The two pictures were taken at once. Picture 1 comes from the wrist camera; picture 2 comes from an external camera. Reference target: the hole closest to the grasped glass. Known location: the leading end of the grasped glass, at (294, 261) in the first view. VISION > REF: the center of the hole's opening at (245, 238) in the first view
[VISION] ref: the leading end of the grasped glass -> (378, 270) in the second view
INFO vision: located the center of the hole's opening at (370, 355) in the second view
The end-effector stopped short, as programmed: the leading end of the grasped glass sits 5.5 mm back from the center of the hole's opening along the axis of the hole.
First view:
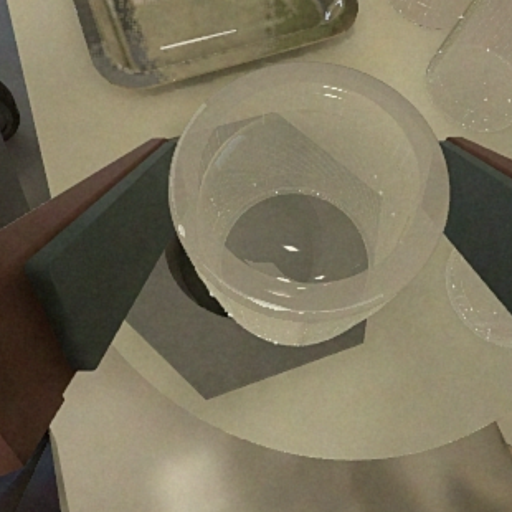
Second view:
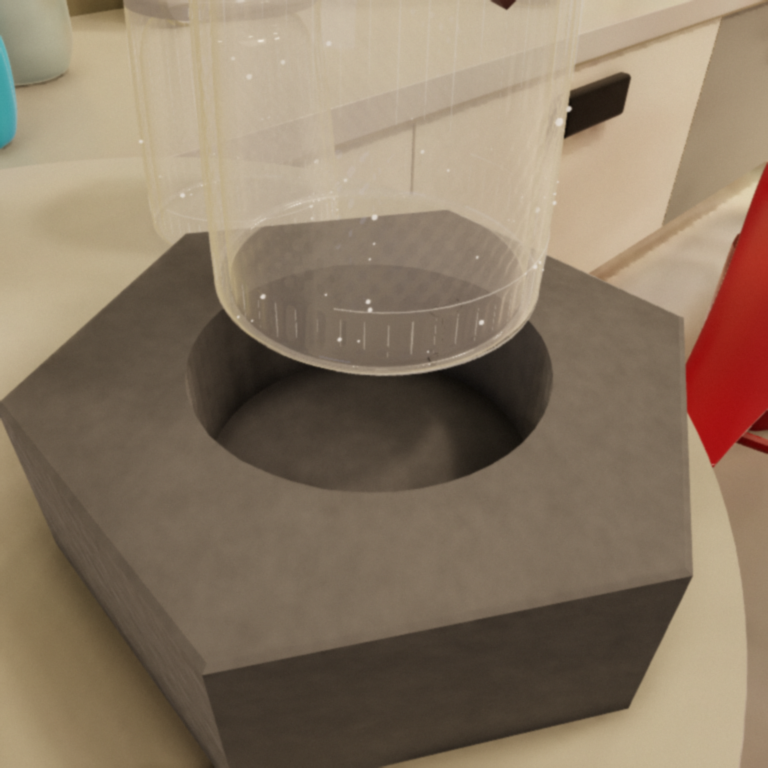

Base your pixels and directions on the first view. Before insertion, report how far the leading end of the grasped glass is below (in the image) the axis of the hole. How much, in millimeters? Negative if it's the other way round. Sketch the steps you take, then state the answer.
Bottom at (294, 261), hole at (245, 238)
Gap along the axis ≈ 5.5 mm
Pushed straight in, it lands at (293, 264)
Its miss has a component of 24.8 px down in the image
Scale that way ≈ 1.86 px/mm
Offset = 24.8 / 1.86 = 13.3 mm
So: 13.3

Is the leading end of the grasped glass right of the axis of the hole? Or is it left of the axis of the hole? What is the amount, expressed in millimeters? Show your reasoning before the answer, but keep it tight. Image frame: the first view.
Bottom at (294, 261), hole at (245, 238)
Gap along the axis ≈ 5.5 mm
Pushed straight in, it lands at (293, 264)
Its miss has a component of 48.6 px right
Scale that way ≈ 1.92 px/mm
Offset = 48.6 / 1.92 = 25.3 mm
So: Right, 25.3 mm

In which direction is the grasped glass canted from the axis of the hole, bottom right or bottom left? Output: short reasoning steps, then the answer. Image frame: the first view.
Bottom at (294, 261)
50 mm back along its center line: (299, 230)
If it were straight, that would be at (307, 231)
The difference has a component of 8.4 px left
At about 2.76 px/mm, that's 8.4 / 2.76 = 3.0 mm
Its tail end leans asin(3.0 / 50) = 3° that way, so its bottom points right
So: Right
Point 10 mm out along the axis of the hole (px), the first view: (244, 232)
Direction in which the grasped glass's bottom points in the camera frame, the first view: [0.00, 0.27, 0.96]
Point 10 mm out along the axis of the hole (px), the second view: (370, 319)
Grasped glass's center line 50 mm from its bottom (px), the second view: (385, 66)
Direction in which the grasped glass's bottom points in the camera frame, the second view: [-0.03, 0.73, 0.68]
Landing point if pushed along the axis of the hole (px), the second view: (378, 288)
